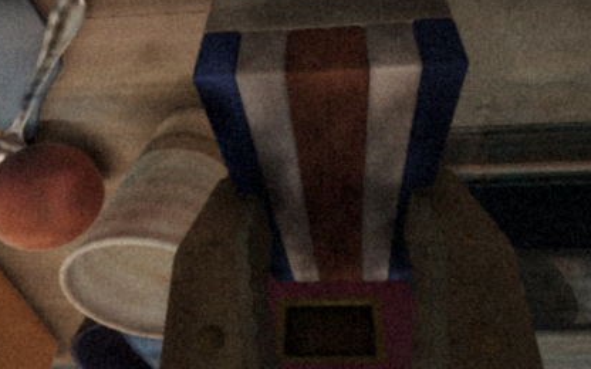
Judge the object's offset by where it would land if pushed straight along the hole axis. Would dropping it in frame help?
Yes
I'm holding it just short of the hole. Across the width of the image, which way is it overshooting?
To the right.
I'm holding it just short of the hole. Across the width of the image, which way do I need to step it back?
To the left.
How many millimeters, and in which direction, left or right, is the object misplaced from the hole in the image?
10.7 mm, right
